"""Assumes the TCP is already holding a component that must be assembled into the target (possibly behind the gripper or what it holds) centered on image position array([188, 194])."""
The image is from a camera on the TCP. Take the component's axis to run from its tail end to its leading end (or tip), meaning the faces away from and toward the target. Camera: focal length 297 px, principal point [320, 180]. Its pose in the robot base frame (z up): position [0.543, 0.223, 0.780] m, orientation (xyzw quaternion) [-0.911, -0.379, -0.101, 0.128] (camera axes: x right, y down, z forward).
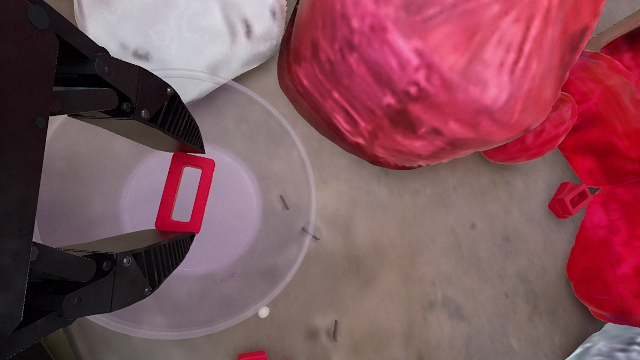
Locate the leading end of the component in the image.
[187, 194]
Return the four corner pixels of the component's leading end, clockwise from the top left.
[175, 153], [216, 162], [199, 234], [156, 228]
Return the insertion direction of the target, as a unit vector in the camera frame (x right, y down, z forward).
[-0.28, 0.16, 0.95]
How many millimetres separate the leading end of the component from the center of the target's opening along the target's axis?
Hard to tell when looking along the axis: about 0 to 19 mm. A side view would help.
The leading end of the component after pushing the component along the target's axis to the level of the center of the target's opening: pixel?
[188, 194]
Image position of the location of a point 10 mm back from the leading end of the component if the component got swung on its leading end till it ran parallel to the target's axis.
[185, 192]
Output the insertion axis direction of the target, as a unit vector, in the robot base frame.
[0.00, 0.00, -1.00]
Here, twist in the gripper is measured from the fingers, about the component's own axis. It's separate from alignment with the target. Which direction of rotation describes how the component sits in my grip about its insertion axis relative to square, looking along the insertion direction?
Clockwise
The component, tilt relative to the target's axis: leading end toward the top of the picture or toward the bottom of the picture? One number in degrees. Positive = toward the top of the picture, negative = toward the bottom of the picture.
3
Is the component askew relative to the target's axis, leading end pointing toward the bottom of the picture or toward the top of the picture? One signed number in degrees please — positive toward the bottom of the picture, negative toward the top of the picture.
-3
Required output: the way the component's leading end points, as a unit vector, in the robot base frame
[-0.07, 0.01, -1.00]
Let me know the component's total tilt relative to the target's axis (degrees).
4°
